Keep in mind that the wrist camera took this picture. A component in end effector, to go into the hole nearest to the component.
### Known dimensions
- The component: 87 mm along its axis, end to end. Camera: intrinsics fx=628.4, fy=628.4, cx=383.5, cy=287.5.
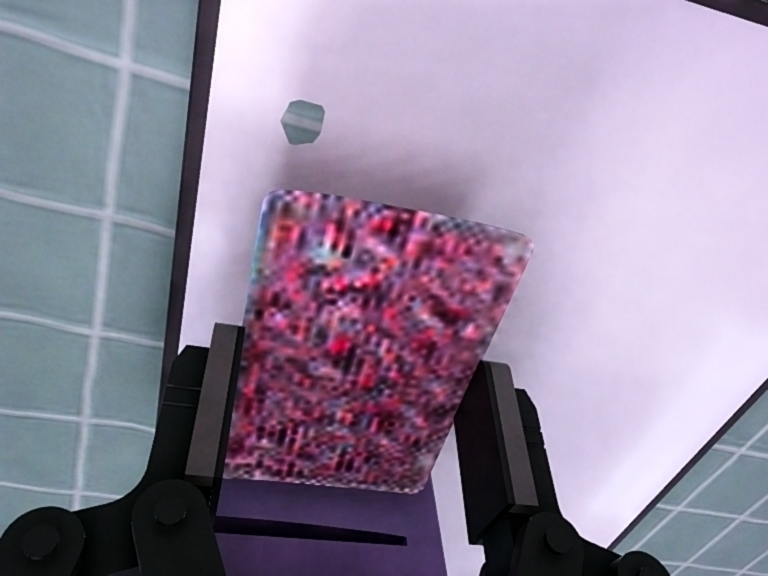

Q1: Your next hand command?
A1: Tilt the component's rear end 4 degrees to the near side, pivoting on its leading end. Move the component 3.2 mm to the near side. Then slide it straight in.
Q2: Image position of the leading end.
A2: (322, 484)
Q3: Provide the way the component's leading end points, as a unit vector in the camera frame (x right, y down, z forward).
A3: [-0.25, 0.81, 0.54]
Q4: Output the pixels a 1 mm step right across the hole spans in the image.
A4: 3.5
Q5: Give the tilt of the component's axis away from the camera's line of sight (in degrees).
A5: 39 degrees
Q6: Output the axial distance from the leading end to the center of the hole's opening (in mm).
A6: 18.7 mm
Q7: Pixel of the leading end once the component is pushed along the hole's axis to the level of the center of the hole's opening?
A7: (309, 521)
